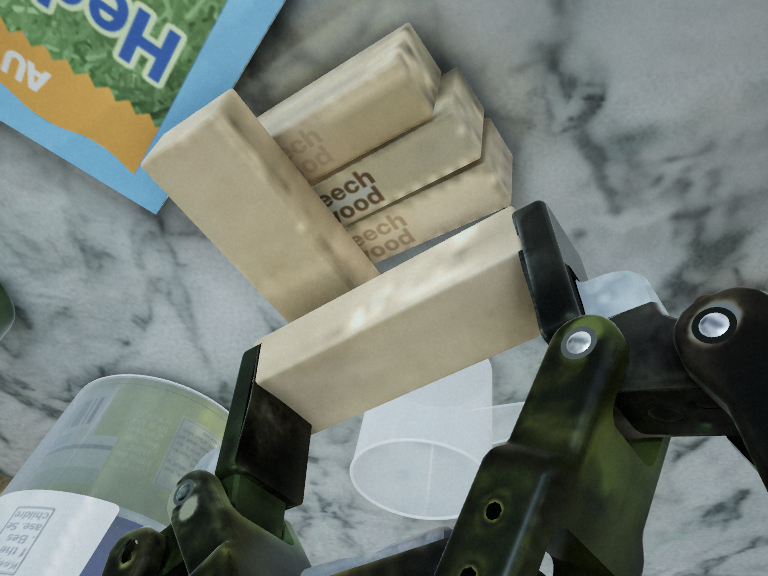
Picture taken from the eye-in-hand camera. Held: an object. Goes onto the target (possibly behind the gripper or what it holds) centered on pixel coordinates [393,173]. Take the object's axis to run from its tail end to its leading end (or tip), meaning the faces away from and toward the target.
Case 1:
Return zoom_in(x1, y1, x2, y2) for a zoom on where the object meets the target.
zoom_in(180, 60, 600, 480)
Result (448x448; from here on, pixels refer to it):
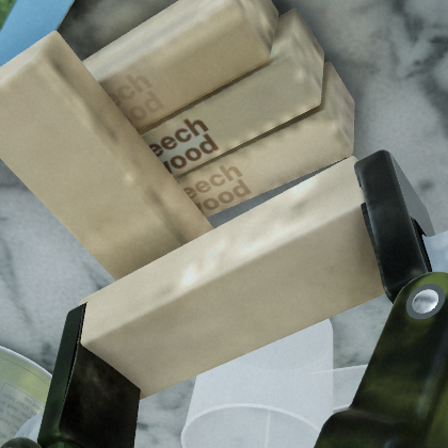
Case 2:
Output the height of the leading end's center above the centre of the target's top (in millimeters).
23.5 mm
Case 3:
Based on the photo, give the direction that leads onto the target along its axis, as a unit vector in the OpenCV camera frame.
[0.15, -0.67, 0.73]
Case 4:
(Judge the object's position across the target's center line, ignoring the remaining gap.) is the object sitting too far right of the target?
yes
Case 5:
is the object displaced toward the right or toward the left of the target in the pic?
toward the right
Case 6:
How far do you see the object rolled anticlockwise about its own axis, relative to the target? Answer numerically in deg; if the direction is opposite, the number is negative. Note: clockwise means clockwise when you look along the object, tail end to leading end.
0.8
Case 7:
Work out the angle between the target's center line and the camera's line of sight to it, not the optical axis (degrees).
33.1°
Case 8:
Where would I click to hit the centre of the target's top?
(228, 121)
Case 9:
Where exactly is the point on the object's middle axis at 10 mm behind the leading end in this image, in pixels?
(235, 298)
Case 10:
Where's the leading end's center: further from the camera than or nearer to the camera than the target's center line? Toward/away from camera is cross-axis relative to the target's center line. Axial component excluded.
further
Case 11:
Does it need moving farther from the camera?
No.
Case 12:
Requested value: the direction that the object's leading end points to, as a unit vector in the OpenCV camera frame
[0.01, -0.69, 0.73]
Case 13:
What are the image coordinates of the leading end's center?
(234, 266)
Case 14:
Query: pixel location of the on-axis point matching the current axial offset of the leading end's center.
(212, 181)
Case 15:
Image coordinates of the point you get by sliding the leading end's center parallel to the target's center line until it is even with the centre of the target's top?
(246, 203)
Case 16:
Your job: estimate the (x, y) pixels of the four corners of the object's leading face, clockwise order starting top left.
(77, 299), (353, 152), (408, 229), (144, 352)
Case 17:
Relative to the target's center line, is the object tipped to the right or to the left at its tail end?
right
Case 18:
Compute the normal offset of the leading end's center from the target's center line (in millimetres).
24.4 mm
